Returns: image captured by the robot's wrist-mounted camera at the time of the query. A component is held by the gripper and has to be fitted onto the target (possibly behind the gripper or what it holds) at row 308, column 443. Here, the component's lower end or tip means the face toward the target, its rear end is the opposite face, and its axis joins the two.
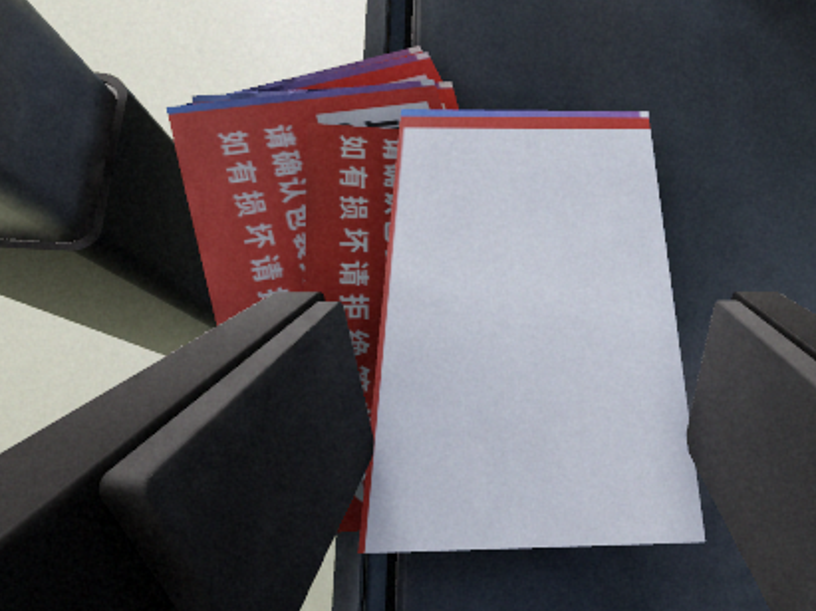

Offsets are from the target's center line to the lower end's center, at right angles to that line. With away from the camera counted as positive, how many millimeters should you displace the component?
-2 mm
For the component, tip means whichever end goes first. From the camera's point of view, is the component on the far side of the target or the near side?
The far side
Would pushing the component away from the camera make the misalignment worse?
Yes
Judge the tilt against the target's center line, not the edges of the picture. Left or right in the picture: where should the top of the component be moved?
Right
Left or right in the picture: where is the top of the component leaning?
Left
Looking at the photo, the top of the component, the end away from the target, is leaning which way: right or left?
left
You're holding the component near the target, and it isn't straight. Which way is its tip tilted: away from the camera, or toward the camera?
toward
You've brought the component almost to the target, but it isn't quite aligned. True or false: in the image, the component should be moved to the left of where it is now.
True
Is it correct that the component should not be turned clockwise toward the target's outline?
Yes
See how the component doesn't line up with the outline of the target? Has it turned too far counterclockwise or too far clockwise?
clockwise
